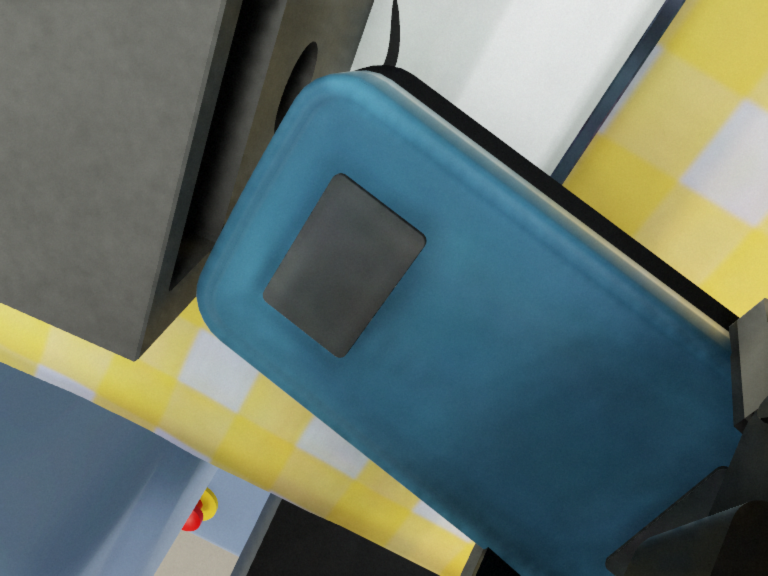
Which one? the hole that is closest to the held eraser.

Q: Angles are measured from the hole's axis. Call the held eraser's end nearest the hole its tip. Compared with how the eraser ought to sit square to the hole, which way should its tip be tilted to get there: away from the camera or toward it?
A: Toward it

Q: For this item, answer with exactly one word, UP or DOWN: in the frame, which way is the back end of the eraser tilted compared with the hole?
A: DOWN

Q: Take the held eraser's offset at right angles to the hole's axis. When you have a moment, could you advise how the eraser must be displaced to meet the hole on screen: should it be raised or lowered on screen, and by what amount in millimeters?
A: Raised, 3.2 mm

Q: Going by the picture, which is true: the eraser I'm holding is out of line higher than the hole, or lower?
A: lower

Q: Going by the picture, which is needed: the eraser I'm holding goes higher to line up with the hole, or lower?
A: higher
